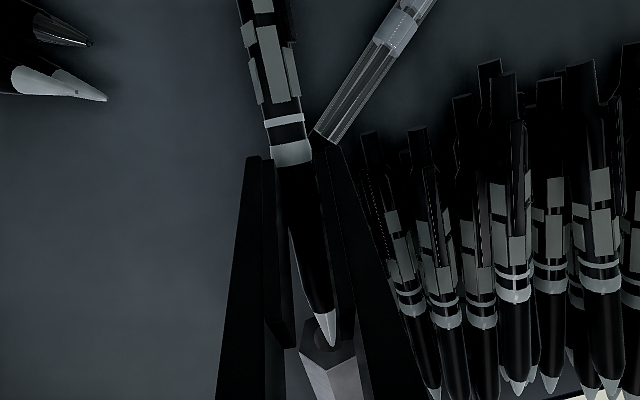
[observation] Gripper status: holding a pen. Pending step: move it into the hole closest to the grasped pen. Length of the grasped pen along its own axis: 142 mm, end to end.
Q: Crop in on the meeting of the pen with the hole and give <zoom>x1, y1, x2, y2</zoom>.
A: <zoom>220, 210, 410, 400</zoom>
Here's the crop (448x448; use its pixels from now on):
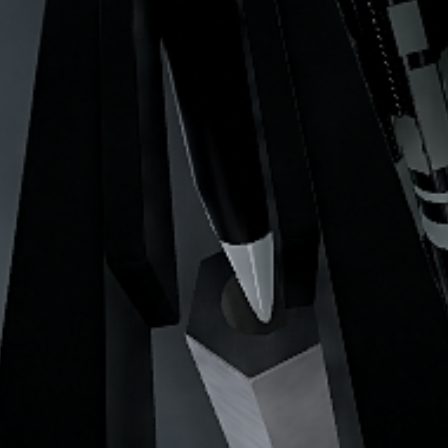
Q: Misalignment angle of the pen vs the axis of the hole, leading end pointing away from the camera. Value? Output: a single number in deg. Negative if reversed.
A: -20
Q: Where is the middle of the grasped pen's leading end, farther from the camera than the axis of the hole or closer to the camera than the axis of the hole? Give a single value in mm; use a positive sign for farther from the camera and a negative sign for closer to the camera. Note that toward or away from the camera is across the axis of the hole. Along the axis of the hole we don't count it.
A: -4.6
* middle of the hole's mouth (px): [259, 297]
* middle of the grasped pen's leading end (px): [265, 318]
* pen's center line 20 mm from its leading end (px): [238, 193]
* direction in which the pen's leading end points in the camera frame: [0.19, 0.95, 0.23]
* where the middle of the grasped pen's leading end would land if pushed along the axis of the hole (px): [267, 325]
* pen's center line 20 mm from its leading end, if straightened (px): [240, 231]
